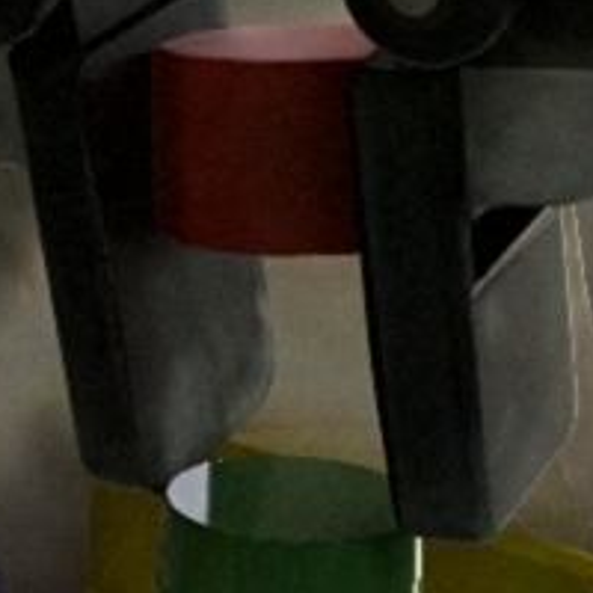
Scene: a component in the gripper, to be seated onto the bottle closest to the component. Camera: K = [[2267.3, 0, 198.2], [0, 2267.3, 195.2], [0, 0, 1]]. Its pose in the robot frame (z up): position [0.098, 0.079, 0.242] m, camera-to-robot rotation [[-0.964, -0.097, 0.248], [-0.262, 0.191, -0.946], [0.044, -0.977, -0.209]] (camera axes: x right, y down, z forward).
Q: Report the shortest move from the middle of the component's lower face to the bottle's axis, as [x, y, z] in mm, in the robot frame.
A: [-0.5, 3.0, 0.0]
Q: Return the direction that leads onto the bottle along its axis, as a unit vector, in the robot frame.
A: [0.00, 0.00, -1.00]
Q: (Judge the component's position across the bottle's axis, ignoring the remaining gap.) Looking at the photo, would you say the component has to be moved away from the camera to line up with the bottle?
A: No
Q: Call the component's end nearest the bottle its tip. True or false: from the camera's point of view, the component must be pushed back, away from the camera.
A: False
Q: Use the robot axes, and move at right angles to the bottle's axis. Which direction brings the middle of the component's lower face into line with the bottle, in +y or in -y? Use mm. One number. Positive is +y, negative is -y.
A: 3.0
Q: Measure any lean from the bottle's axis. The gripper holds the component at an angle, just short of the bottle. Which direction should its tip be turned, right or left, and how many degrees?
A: Left, 5 degrees
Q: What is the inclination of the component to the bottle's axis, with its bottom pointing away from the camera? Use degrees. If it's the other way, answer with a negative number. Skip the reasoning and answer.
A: -1
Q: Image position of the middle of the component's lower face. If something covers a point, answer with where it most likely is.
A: (310, 224)
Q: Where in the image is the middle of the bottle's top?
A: (294, 496)
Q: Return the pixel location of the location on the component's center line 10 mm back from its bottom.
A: (307, 96)
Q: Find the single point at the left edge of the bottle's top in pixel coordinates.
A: (162, 488)
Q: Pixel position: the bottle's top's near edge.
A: (291, 543)
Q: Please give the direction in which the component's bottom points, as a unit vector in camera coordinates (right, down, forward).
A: [0.03, 0.98, 0.19]
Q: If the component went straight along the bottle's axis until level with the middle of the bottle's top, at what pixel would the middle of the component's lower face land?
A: (296, 483)
